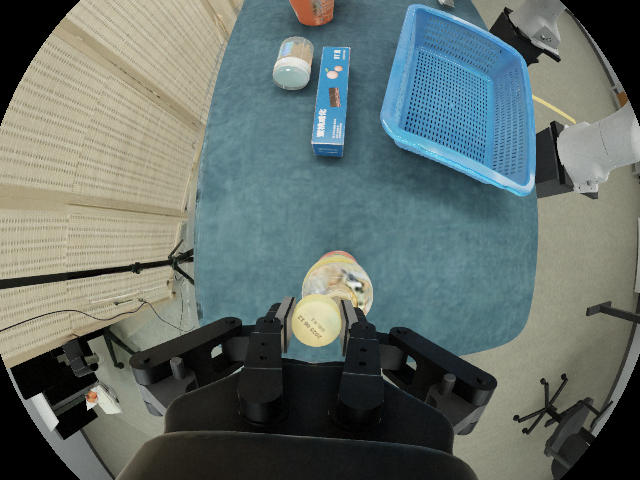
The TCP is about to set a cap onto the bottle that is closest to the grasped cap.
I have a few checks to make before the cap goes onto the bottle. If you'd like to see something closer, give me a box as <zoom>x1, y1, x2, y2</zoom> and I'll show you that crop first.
<zoom>240, 230, 360, 350</zoom>
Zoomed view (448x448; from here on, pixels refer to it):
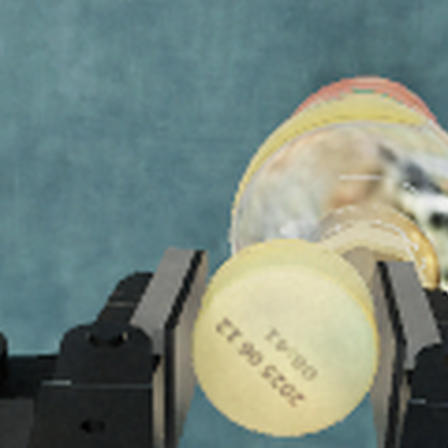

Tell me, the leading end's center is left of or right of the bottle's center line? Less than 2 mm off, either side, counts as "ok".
left

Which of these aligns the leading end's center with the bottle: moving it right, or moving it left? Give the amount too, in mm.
right, 13 mm
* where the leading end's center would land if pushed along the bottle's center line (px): (294, 296)
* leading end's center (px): (287, 322)
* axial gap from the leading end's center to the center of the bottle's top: 16 mm
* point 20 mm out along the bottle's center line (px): (363, 335)
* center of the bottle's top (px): (363, 300)
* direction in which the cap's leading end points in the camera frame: [0.01, 0.00, 1.00]
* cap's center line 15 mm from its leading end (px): (284, 352)
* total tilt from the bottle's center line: 4°
